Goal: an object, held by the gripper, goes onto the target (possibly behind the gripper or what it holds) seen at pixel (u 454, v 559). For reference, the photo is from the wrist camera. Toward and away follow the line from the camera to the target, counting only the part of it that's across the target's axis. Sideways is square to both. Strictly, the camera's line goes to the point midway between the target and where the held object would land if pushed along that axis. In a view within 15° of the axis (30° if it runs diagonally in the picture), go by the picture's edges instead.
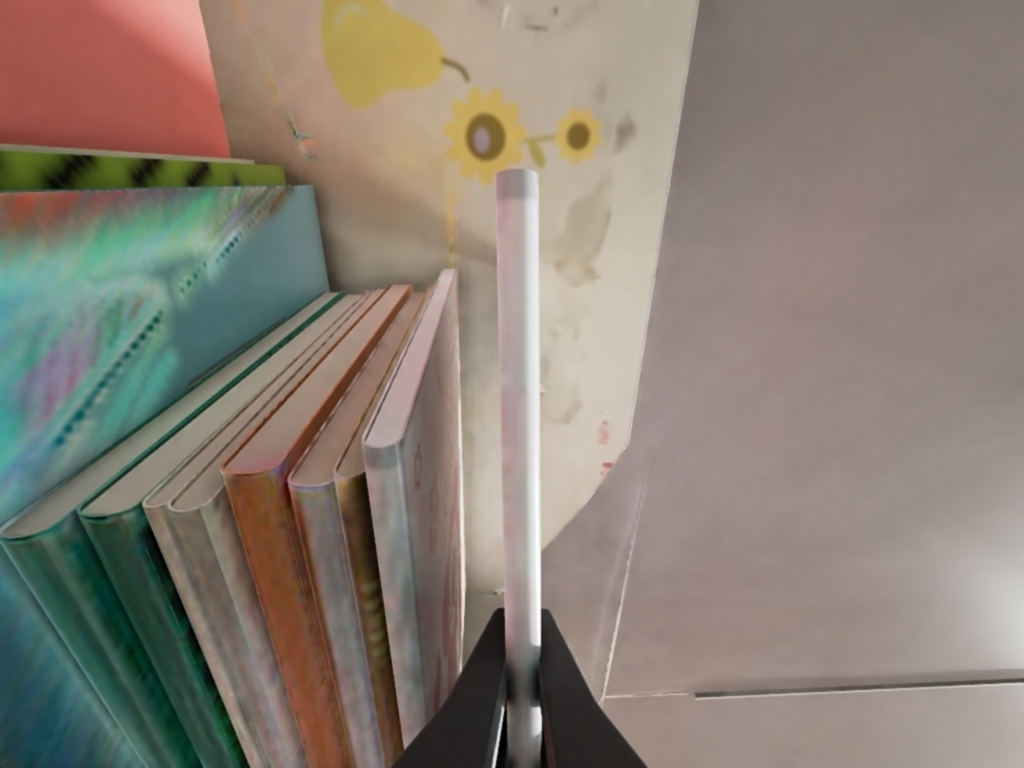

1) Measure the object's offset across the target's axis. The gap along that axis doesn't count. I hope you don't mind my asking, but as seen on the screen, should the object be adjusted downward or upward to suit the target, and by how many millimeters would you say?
Downward, 1.8 mm
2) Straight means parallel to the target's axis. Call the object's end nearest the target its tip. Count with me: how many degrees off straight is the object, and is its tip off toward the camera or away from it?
5 degrees, away from the camera.
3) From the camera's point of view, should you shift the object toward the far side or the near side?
The far side
